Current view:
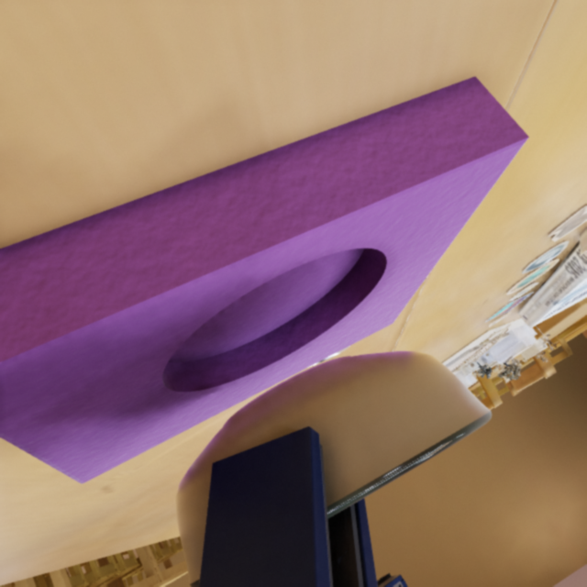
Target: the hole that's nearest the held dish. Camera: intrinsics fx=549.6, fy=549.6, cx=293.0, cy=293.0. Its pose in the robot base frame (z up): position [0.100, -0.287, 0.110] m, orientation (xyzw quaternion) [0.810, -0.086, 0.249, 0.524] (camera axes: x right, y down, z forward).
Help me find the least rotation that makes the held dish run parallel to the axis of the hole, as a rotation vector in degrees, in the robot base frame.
[0, 1, 0]
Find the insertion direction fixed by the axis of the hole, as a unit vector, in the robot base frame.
[0.00, 0.00, -1.00]
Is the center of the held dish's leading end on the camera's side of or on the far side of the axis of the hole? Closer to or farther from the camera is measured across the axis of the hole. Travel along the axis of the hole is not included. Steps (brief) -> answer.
Leading end at [290, 395], hole at [280, 325]
Gap along the axis ≈ 24.9 mm
Pushed straight in, it lands at [251, 327]
Its miss has a component of 12.9 px towards the camera
Scale that way ≈ 0.91 px/mm
Offset = 12.9 / 0.91 = 14.2 mm
So: camera's side
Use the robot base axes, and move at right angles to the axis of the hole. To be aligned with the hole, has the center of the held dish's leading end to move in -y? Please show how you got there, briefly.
Move right ≈ 8.3 mm, along [0.97, 0.26, 0.00]
Move away from the camera ≈ 14.2 mm, along [0.26, -0.97, 0.00]
y: 8.3 × 0.26 + 14.2 × -0.97 = -11.6 mm
So: yes
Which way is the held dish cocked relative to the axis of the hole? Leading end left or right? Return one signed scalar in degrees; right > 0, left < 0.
1
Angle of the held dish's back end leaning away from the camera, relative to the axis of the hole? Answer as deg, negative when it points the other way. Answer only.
0
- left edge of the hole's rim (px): [169, 389]
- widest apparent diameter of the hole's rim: 255 px
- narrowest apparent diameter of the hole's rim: 74 px
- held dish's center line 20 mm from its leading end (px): [322, 455]
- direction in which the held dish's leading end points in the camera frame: [-0.47, -0.82, 0.33]
